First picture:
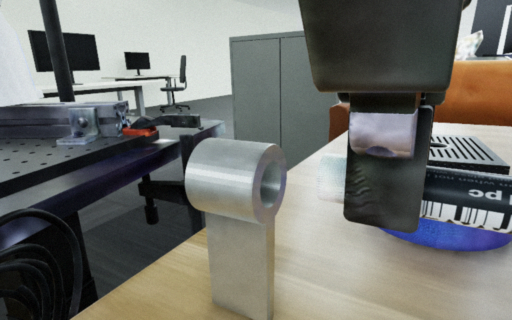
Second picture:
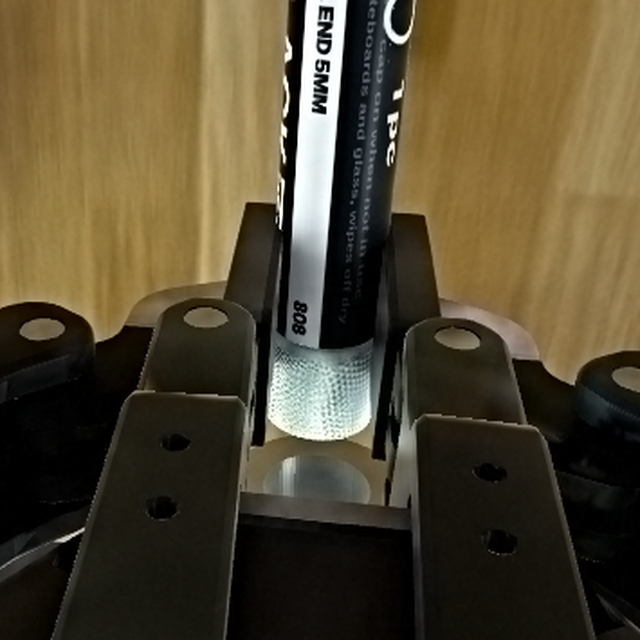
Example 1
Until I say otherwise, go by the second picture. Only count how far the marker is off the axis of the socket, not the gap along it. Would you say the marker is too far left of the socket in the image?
Yes

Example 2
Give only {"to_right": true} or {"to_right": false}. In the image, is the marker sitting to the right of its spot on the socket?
{"to_right": false}

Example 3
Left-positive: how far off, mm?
1 mm

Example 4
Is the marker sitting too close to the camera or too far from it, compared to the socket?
Too close

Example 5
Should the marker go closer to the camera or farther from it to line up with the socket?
Farther
